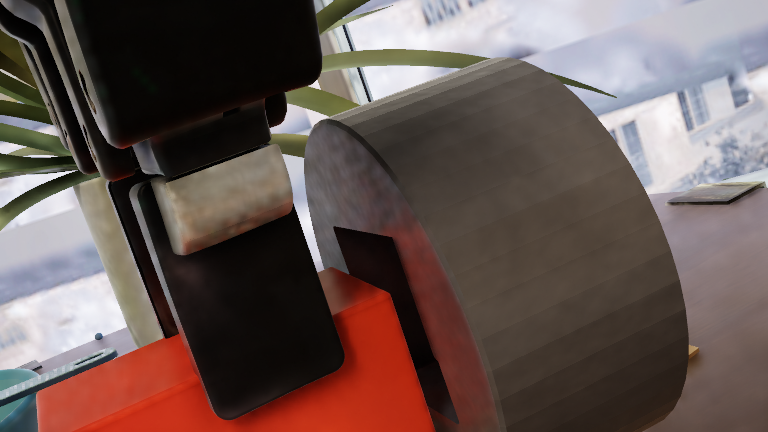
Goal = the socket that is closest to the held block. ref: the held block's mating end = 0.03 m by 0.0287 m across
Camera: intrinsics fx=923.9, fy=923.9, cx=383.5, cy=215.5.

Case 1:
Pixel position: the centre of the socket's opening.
[391, 317]

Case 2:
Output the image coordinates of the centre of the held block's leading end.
[384, 350]

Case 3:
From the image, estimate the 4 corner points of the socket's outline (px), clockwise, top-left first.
[332, 225], [395, 237], [460, 426], [388, 381]

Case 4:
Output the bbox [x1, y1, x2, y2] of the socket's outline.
[332, 225, 460, 426]

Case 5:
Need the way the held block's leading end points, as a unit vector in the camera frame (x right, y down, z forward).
[0.88, -0.36, 0.31]

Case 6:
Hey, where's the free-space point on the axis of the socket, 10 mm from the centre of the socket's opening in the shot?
[341, 340]

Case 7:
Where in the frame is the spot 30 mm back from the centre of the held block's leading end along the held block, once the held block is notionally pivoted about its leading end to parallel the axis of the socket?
[227, 422]

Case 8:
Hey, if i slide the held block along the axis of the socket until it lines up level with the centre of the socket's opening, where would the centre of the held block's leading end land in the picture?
[400, 343]

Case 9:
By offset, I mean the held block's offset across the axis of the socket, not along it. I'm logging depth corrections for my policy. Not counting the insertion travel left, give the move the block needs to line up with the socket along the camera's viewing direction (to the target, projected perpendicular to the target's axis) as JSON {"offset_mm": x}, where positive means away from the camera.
{"offset_mm": -1}

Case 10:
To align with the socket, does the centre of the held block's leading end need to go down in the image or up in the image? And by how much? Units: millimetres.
Up, 5 mm

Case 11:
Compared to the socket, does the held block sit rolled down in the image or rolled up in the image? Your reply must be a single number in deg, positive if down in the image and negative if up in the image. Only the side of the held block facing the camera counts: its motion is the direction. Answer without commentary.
3.2

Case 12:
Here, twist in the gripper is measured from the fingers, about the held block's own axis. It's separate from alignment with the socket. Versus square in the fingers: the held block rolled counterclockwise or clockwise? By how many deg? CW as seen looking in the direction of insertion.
Clockwise, 1.8 degrees

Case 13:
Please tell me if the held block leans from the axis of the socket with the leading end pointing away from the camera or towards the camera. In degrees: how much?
Away, 0.6 degrees

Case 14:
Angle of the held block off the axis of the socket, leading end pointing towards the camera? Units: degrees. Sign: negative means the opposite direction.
-0.6
